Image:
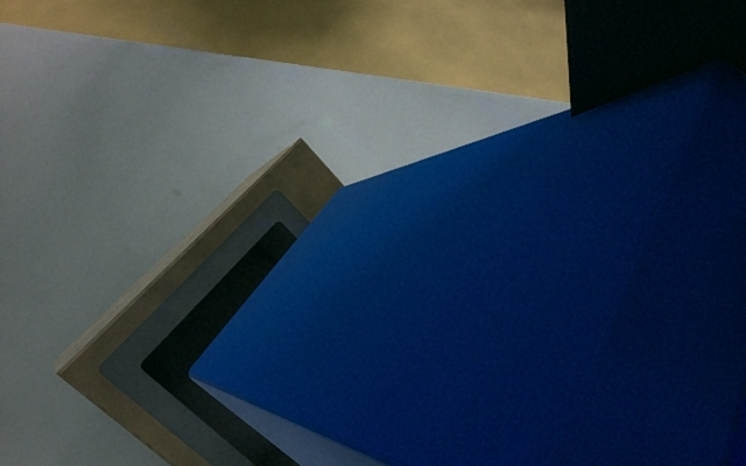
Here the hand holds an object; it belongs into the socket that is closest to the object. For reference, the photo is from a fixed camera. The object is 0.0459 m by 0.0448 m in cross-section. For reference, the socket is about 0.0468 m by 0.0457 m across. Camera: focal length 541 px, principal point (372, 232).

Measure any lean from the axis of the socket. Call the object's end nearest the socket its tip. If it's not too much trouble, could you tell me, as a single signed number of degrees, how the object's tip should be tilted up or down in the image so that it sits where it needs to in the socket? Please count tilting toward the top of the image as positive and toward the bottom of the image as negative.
-2°
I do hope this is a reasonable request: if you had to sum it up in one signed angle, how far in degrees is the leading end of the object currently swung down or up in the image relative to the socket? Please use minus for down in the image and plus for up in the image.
+2°
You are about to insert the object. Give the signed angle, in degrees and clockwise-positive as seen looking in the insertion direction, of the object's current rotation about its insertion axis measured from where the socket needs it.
-3°
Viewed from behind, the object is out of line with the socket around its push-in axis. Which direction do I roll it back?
Clockwise
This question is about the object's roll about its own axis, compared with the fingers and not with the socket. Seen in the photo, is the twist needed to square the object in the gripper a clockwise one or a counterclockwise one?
It's a counterclockwise twist.
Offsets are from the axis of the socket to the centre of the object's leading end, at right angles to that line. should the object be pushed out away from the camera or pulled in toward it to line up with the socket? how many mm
pulled in toward the camera, 1.5 mm
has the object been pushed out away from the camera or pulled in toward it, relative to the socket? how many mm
pushed out away from the camera, 1.5 mm
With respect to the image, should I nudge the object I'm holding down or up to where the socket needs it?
down
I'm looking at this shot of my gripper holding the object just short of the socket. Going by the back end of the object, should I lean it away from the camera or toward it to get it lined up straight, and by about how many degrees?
Toward the camera, 3°
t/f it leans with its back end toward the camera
false
